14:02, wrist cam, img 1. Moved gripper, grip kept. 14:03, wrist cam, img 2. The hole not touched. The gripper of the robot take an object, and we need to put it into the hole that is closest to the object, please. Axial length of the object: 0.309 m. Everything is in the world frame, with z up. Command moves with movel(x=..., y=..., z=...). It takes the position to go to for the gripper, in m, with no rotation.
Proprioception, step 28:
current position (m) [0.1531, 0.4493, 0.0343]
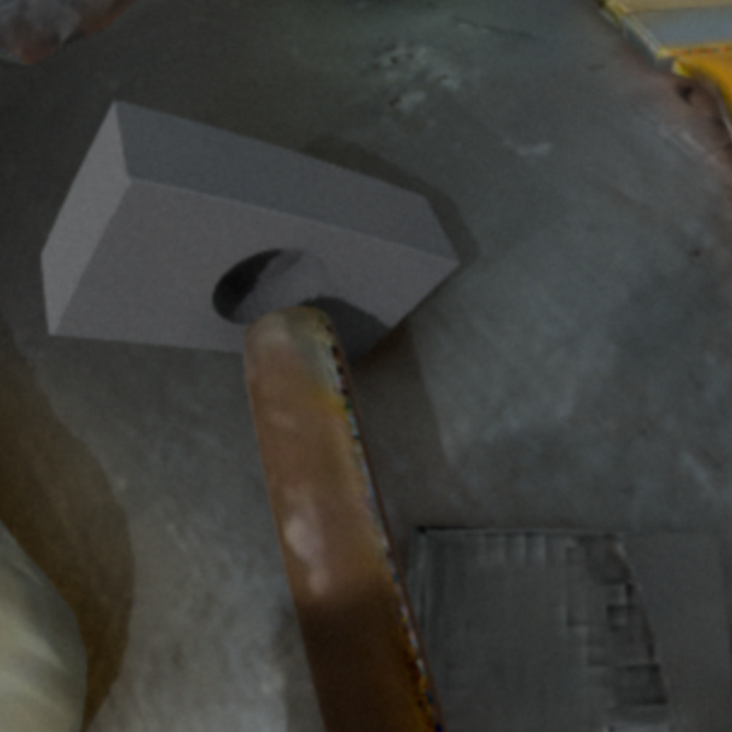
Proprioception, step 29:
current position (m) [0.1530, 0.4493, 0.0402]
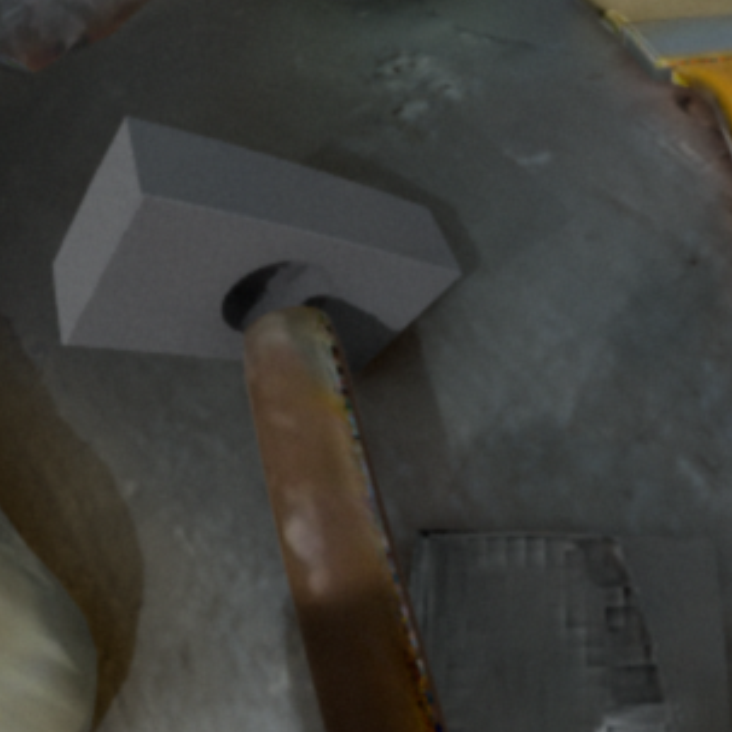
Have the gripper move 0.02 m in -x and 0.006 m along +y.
movel(x=0.1330, y=0.4553, z=0.0402)

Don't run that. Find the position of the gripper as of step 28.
[0.1531, 0.4493, 0.0343]
